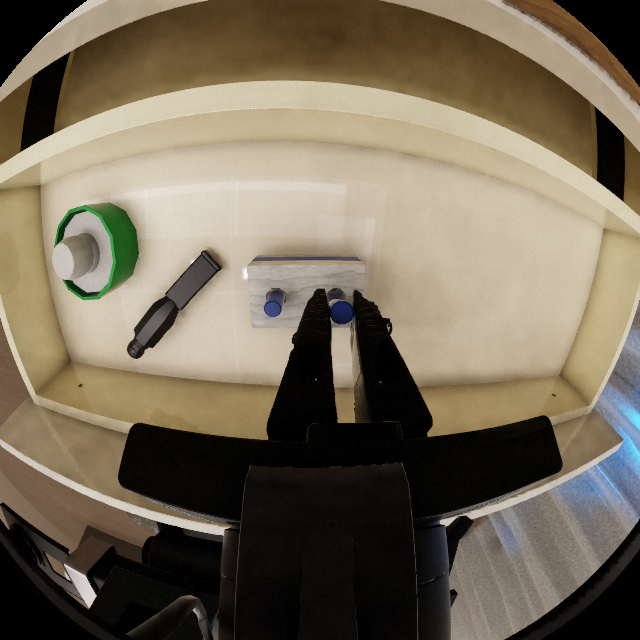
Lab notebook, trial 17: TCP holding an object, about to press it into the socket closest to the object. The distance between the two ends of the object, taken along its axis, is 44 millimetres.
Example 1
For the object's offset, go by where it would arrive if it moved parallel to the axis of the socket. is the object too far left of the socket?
yes
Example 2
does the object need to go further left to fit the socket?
no
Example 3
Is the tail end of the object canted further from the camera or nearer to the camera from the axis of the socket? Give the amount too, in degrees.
19° nearer
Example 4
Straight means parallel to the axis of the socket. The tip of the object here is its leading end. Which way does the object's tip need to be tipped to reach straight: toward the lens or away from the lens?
Toward the lens, by 19°.
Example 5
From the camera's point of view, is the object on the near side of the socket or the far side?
The far side.
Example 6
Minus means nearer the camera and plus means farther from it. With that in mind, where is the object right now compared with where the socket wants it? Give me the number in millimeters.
+3 mm
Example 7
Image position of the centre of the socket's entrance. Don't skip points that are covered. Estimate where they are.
(336, 297)
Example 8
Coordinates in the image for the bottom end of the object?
(335, 307)
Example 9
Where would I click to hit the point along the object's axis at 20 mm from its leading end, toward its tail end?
(338, 309)
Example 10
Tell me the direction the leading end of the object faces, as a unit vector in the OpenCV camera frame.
[0.00, -0.09, 1.00]
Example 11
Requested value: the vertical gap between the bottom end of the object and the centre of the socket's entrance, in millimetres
7
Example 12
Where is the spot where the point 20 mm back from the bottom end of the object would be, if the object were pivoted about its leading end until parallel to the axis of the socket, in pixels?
(339, 323)
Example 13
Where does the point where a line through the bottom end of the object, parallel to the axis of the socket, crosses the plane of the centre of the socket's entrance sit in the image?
(334, 303)
